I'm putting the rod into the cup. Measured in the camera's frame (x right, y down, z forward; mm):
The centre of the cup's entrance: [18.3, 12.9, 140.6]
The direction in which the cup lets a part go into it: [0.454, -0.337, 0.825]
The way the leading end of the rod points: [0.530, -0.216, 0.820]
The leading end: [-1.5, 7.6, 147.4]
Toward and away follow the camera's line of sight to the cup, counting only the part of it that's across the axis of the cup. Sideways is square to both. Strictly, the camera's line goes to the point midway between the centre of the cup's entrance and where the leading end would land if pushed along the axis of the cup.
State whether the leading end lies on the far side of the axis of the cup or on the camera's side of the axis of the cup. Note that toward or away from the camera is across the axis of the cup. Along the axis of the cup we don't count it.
Far side
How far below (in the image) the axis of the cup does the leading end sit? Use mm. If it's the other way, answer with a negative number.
-18.2
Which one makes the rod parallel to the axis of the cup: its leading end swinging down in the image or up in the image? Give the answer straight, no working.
Up
